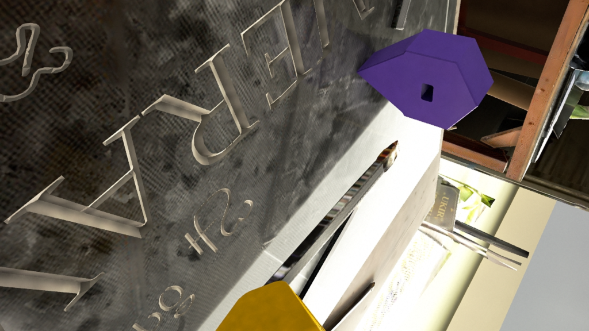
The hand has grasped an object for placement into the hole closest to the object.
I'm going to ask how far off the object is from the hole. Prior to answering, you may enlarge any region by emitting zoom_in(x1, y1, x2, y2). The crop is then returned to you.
zoom_in(330, 70, 490, 230)
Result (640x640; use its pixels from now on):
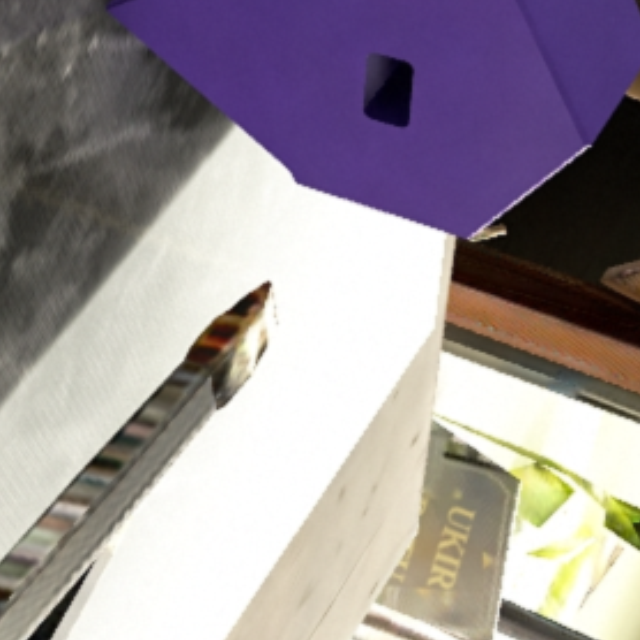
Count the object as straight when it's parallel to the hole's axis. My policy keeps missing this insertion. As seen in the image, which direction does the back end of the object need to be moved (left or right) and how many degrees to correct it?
Right, 4 degrees
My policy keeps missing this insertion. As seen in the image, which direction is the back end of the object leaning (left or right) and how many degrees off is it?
Left, 4 degrees
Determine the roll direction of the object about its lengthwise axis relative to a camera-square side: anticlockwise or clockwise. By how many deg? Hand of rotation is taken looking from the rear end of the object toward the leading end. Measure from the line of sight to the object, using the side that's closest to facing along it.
Anticlockwise, 29°
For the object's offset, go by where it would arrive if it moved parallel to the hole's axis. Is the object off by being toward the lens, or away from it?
Toward the lens, 3 mm.
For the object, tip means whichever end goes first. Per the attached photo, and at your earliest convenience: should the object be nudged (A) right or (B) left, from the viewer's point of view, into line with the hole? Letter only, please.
B
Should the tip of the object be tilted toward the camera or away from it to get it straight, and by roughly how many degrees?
Away from the camera, 7°
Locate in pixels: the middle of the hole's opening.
(387, 90)
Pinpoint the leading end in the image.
(272, 302)
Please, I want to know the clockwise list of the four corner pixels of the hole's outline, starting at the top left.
(366, 50), (414, 63), (408, 130), (362, 116)
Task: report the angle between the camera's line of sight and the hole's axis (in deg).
46°
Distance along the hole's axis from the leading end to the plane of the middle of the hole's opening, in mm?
33 mm
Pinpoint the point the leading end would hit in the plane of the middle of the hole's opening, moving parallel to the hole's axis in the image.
(429, 91)
